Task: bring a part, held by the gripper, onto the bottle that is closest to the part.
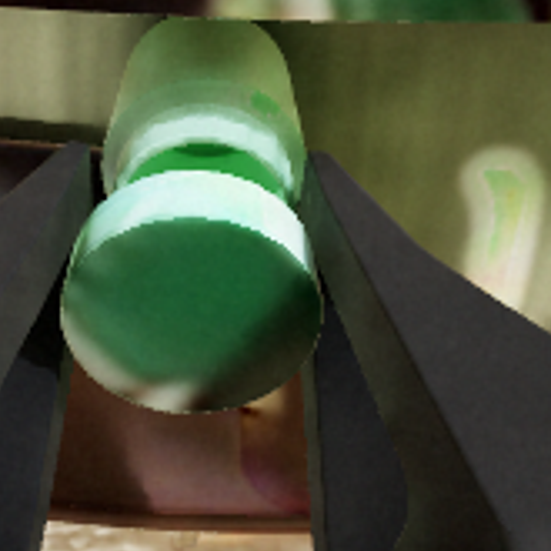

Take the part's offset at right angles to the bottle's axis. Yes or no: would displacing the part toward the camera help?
Yes
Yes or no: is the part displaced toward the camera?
No
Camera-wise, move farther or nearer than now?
Nearer
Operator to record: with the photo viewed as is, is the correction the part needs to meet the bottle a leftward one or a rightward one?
Rightward
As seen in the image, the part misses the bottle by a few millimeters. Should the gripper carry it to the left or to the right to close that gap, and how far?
To the right, 0.9 mm
